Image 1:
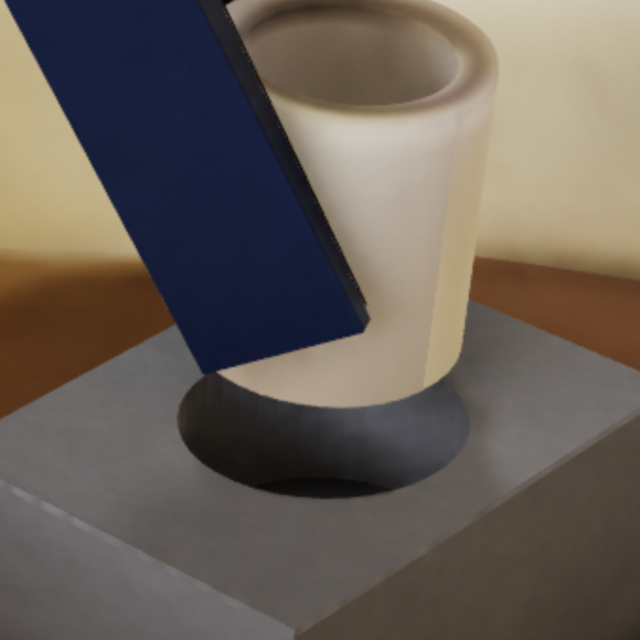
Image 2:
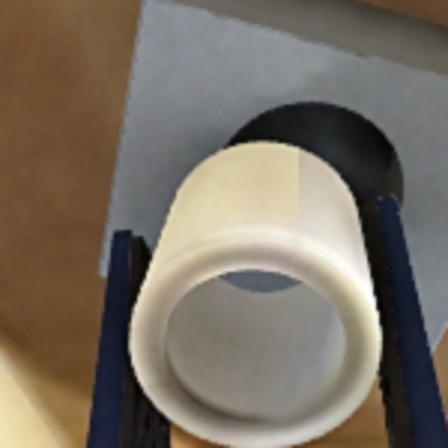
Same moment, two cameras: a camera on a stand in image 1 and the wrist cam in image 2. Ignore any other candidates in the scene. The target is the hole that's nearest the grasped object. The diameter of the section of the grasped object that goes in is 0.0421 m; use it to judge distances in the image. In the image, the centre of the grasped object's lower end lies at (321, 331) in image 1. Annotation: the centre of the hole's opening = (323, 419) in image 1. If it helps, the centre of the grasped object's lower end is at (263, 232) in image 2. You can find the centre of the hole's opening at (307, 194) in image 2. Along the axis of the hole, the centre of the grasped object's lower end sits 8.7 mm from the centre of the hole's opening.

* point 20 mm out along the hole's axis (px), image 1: (326, 301)
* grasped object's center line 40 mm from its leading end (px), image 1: (347, 97)
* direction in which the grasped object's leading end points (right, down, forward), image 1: [-0.08, 0.84, 0.53]
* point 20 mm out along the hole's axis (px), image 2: (308, 238)
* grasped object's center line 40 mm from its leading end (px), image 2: (256, 328)
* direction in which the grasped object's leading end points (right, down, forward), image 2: [0.06, -0.50, 0.87]
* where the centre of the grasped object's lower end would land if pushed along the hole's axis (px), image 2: (265, 214)
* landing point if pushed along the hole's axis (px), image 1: (320, 381)
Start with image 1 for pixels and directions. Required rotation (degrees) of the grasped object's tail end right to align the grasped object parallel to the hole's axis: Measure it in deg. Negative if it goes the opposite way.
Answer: -4
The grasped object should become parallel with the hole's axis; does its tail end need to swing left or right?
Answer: left
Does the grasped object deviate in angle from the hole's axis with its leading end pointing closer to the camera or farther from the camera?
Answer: farther
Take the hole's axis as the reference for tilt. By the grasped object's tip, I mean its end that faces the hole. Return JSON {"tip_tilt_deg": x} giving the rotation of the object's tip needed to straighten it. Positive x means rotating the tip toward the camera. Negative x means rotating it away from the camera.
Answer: {"tip_tilt_deg": 2}
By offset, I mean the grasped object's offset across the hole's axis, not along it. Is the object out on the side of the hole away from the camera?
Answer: Yes
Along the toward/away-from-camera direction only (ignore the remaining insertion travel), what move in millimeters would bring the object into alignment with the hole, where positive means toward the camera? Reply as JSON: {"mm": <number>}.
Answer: {"mm": 10.8}
